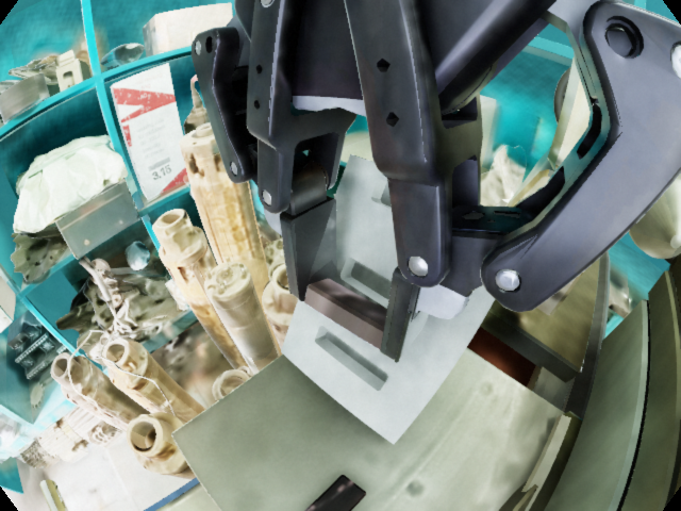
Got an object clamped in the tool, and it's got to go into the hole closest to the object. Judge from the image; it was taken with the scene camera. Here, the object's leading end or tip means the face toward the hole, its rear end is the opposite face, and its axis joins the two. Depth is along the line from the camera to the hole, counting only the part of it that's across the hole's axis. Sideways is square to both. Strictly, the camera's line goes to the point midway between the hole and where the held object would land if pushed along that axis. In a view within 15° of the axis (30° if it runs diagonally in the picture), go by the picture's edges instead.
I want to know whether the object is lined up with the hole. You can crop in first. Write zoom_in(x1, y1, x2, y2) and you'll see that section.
zoom_in(290, 220, 480, 410)
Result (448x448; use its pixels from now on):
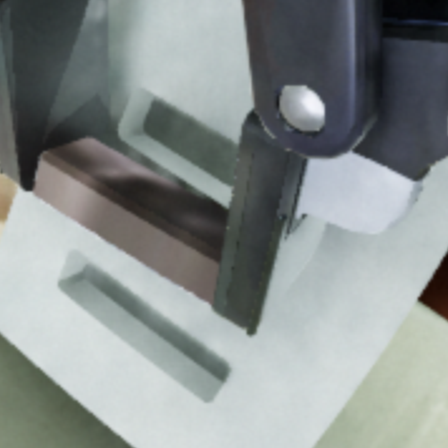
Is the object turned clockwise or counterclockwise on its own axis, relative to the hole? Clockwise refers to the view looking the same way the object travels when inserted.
Counterclockwise
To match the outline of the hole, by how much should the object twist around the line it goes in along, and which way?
Clockwise, 4°.
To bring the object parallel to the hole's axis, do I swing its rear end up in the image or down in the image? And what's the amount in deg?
Up, 3°
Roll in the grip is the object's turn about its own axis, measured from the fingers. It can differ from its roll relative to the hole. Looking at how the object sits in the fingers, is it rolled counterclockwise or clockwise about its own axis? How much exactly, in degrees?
Counterclockwise, 1°
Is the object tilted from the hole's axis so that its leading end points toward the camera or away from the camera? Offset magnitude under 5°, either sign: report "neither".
neither
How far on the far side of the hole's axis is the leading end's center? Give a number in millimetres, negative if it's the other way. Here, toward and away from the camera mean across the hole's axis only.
7.5
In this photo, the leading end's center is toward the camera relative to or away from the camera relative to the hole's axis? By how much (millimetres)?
Away, 7.5 mm
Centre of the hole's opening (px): (214, 165)
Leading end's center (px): (169, 203)
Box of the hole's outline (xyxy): [114, 83, 330, 254]
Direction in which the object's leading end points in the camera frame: [0.57, -0.11, 0.81]
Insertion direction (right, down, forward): [0.57, -0.05, 0.82]
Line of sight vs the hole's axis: 28°
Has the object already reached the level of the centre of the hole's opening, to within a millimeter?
No
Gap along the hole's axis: 5.9 mm
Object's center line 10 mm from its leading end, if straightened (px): (136, 216)
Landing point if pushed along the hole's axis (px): (186, 197)
